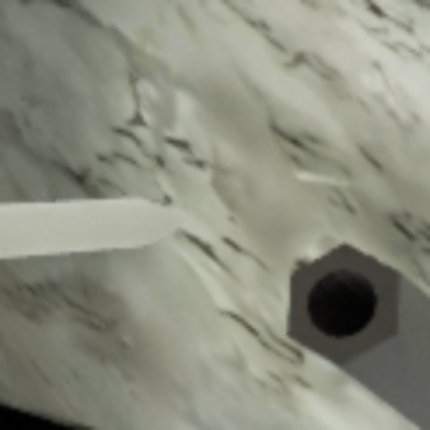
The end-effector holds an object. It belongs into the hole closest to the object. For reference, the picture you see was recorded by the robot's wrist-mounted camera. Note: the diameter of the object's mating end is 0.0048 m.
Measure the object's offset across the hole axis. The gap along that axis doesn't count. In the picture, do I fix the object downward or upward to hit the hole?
Fix it upward in the picture.
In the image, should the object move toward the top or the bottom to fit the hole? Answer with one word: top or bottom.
top
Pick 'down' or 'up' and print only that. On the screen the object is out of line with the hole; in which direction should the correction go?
up
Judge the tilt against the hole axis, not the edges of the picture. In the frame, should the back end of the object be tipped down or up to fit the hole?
up
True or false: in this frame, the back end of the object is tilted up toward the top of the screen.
False
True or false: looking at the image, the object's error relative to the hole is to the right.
False
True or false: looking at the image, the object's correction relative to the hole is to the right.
True
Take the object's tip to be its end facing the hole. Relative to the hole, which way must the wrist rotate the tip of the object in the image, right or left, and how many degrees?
Left, 9.4 degrees
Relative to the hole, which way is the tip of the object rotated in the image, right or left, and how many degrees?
Right, 9.4 degrees
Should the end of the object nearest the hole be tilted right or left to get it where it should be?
left
